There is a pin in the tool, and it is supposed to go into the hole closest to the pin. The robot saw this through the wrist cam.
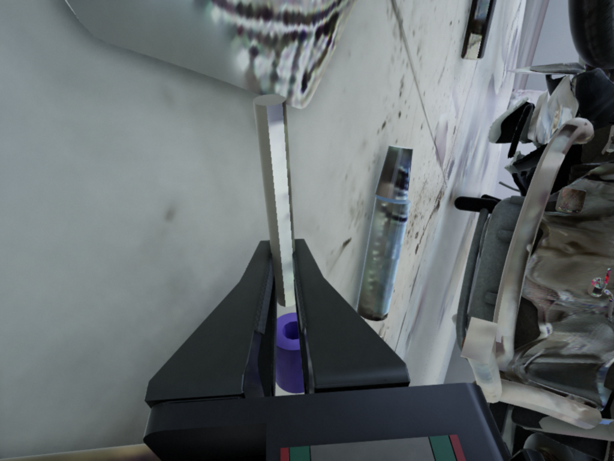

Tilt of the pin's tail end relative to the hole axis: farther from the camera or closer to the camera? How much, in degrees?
Closer, 8 degrees
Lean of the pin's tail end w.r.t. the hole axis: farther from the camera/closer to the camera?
Closer
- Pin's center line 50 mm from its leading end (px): (278, 199)
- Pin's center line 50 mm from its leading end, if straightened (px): (278, 189)
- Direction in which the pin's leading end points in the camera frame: [0.03, 0.78, 0.63]
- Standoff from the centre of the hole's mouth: 16.4 mm
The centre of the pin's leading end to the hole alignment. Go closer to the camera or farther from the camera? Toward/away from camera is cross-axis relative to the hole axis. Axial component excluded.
Closer
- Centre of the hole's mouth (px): (294, 330)
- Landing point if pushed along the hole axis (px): (289, 326)
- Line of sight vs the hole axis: 44 degrees
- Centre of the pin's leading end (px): (287, 298)
